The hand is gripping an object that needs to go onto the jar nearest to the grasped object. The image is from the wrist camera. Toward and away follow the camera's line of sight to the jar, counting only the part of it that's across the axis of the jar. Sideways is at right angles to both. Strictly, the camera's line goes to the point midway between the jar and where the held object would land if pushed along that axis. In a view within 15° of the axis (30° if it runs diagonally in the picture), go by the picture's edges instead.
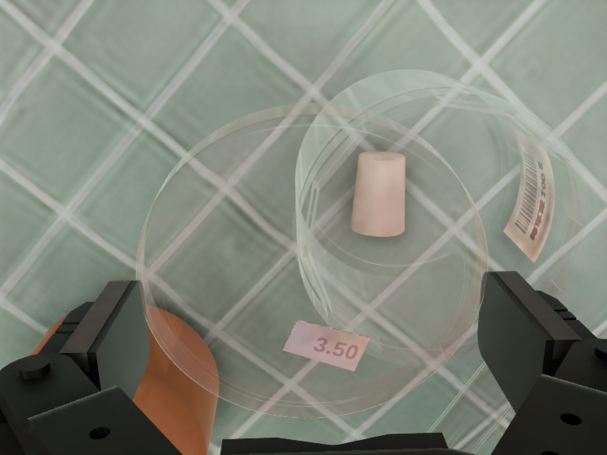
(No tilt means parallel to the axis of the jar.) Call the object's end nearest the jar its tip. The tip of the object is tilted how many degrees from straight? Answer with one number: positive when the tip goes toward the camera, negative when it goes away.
+6°

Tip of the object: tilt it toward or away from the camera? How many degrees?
Away, 6°

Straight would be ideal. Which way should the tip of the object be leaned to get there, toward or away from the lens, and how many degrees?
Away from the lens, 6°

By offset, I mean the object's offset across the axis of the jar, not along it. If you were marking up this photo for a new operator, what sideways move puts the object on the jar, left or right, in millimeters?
Right, 33.8 mm

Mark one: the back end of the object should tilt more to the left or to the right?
right

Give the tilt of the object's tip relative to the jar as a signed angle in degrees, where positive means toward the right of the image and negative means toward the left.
+2°

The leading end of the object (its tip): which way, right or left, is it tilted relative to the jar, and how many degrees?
Right, 2°
